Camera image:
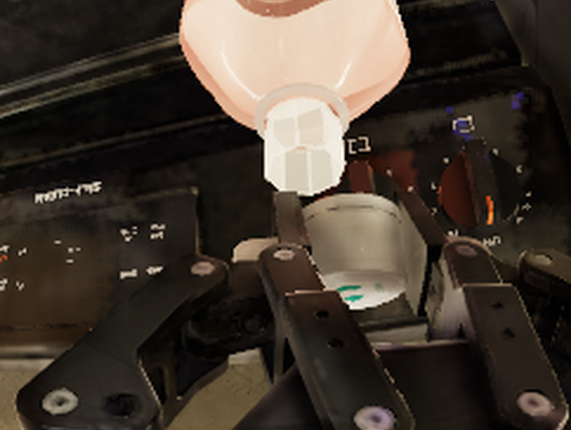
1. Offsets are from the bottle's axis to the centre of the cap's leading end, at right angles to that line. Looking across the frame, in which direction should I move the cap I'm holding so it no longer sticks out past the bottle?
To the left.
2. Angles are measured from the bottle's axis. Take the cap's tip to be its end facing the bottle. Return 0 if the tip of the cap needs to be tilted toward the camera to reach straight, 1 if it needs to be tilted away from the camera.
1
